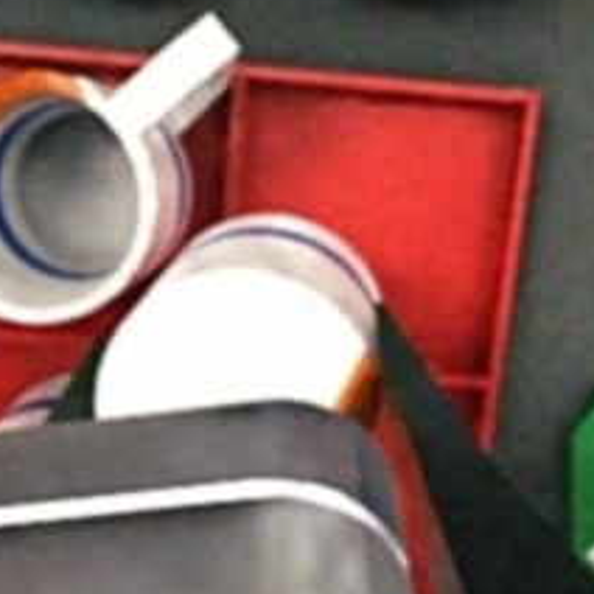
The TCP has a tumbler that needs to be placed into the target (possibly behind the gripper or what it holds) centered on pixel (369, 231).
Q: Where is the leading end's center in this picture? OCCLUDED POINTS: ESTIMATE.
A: (268, 330)
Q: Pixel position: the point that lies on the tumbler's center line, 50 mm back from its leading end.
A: (247, 386)
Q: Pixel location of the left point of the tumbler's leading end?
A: (153, 329)
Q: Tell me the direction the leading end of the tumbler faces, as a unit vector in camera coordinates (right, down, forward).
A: [0.04, -0.20, 0.98]
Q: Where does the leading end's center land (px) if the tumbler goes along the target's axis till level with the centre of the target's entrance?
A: (282, 295)
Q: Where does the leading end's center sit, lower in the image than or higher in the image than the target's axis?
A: lower
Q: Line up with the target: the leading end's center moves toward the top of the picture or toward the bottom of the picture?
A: up
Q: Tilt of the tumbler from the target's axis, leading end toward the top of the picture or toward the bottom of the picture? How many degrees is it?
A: down, 1 deg
